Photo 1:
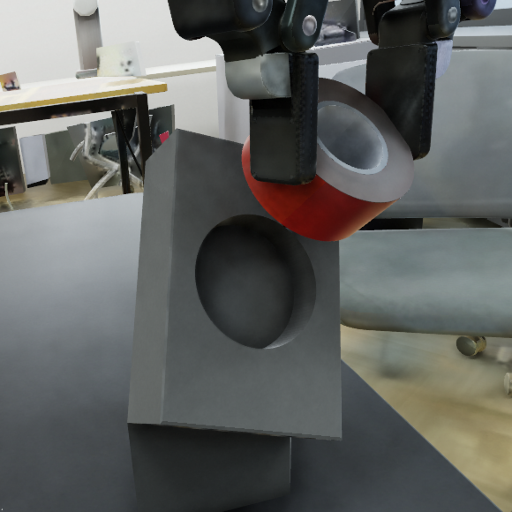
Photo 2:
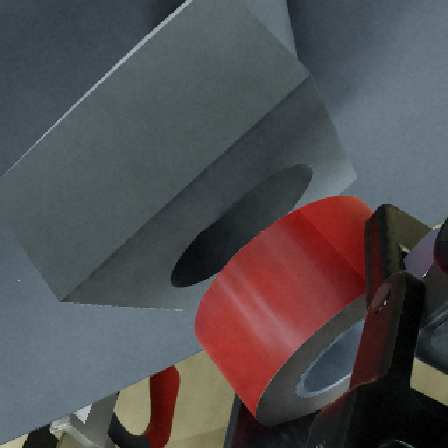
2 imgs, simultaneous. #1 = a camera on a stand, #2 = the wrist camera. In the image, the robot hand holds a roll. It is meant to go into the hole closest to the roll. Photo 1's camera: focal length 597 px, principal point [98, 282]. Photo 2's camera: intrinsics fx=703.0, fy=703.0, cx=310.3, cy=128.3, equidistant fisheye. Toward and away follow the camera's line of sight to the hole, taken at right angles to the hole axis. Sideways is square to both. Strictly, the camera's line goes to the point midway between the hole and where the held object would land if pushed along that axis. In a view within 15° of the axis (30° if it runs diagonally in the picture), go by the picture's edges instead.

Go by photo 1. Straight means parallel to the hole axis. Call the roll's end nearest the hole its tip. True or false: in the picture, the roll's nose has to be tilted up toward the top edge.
True

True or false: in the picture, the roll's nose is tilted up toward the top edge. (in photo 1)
False

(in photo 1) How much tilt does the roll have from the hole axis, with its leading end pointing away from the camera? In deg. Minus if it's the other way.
-9

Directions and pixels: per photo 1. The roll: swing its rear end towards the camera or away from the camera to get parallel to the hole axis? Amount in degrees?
towards, 9°

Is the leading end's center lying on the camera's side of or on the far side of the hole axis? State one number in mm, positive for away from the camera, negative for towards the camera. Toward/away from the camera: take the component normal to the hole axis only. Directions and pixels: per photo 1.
20.2

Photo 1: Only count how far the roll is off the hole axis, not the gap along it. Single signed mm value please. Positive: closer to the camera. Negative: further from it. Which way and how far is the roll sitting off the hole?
-20.2
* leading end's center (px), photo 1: [304, 180]
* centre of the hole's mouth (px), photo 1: [257, 280]
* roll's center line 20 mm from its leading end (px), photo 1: [340, 145]
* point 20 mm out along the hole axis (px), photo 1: [288, 268]
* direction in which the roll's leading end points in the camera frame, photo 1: [-0.32, 0.45, 0.84]
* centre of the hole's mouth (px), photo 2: [243, 228]
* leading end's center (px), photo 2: [286, 277]
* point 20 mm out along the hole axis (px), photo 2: [288, 279]
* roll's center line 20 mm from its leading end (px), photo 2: [338, 338]
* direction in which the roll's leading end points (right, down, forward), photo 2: [-0.60, -0.59, 0.53]
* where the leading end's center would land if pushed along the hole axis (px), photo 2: [221, 202]
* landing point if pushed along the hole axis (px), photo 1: [266, 202]
